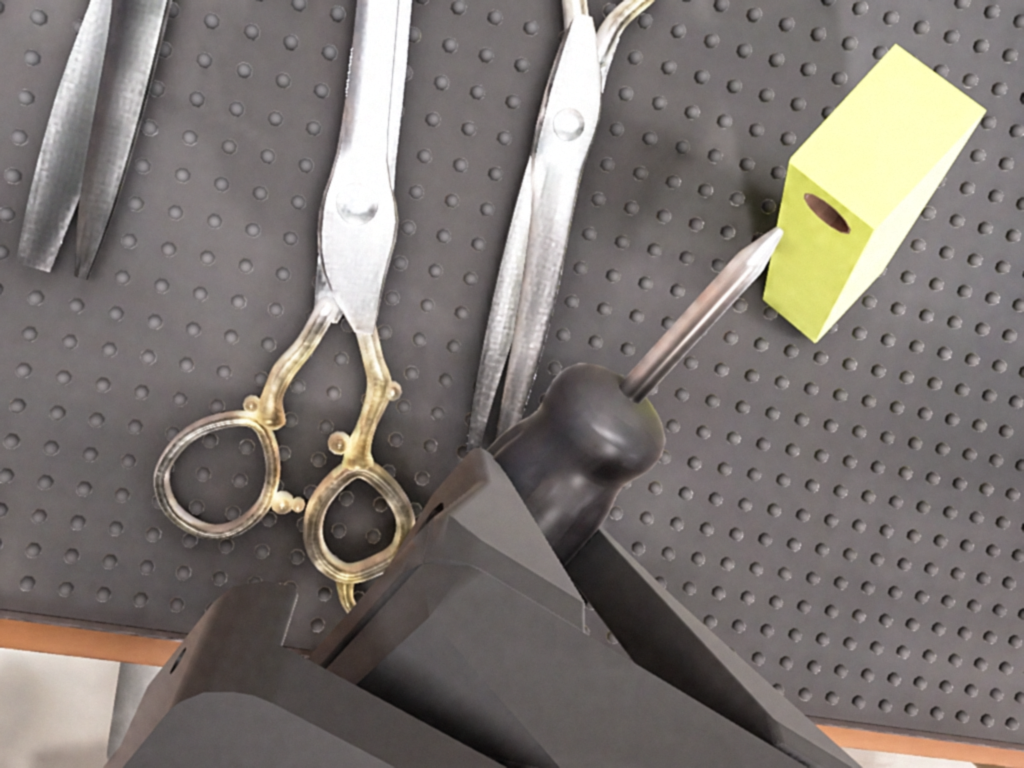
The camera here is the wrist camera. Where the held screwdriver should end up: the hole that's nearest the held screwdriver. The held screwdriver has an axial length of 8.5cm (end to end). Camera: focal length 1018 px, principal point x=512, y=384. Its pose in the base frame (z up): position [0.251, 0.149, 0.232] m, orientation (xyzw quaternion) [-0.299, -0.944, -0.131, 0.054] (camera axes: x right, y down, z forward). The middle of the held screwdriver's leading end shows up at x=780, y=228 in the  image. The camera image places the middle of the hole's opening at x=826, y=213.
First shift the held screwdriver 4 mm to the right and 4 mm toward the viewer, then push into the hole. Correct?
No. Tilt the held screwdriver's tail end 20.4° toward the viewer, pivoting on its leading end. Then make that move, and slide it straight in.

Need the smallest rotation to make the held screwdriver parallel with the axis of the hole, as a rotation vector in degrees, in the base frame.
[4, -18, -8]

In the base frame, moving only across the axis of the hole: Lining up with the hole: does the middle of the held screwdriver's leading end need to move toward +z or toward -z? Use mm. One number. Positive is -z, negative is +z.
-5

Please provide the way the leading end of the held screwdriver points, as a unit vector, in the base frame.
[-0.89, -0.33, 0.32]

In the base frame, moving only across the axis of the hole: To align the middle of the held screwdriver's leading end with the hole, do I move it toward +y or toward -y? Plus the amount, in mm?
+y, 2 mm

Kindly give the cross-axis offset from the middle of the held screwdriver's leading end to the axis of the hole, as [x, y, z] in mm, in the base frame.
[-0.4, 2.0, 4.8]

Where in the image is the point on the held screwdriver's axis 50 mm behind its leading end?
x=583, y=444

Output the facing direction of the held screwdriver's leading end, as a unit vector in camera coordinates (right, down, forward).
[0.60, -0.70, -0.38]

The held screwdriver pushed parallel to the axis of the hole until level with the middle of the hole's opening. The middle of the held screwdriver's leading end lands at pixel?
x=804, y=203

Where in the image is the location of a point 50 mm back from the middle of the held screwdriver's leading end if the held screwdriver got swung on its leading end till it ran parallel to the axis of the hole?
x=566, y=460
